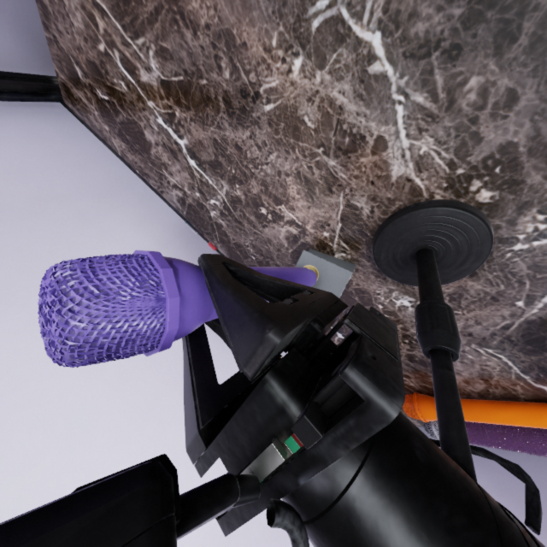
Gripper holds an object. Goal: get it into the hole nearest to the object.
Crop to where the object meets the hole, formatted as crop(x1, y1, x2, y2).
crop(270, 220, 370, 320)
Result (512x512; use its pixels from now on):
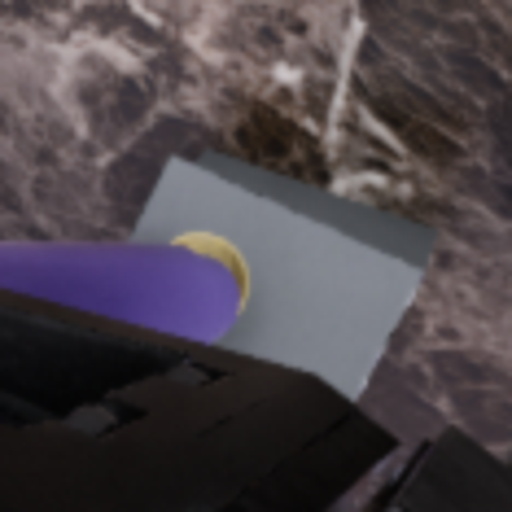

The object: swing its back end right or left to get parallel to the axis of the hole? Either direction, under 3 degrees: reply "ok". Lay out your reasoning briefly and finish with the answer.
Leading end at [198, 298]
30 mm back along its center line: [151, 305]
If it were straight, that would be at [172, 292]
The difference has a component of 22.1 px left
At about 3.97 px/mm, that's 22.1 / 3.97 = 5.6 mm
Its back end leans asin(5.6 / 30) = 11° that way, so its leading end points right
Final answer: Right

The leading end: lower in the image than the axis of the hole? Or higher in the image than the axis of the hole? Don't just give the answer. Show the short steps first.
Leading end at [198, 298], hole at [197, 283]
Gap along the axis ≈ 6.9 mm
Pushed straight in, it lands at [203, 299]
Its miss has a component of 16.2 px down in the image
Scale that way ≈ 3.54 px/mm
Offset = 16.2 / 3.54 = 4.6 mm
Final answer: Lower

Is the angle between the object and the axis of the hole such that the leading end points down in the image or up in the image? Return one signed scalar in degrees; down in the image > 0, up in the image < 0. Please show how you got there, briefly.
Leading end at [198, 298]
30 mm back along its center line: [151, 305]
If it were straight, that would be at [172, 292]
The difference has a component of 12.3 px down in the image
At about 4.05 px/mm, that's 12.3 / 4.05 = 3.0 mm
Its back end leans asin(3.0 / 30) = 6° that way, so its leading end points up in the image
Final answer: -6

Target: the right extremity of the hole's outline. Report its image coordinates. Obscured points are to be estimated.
[245, 282]

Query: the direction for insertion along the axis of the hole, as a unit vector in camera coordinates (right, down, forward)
[0.39, 0.07, 0.92]

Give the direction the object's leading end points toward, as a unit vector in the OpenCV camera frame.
[0.55, -0.04, 0.83]
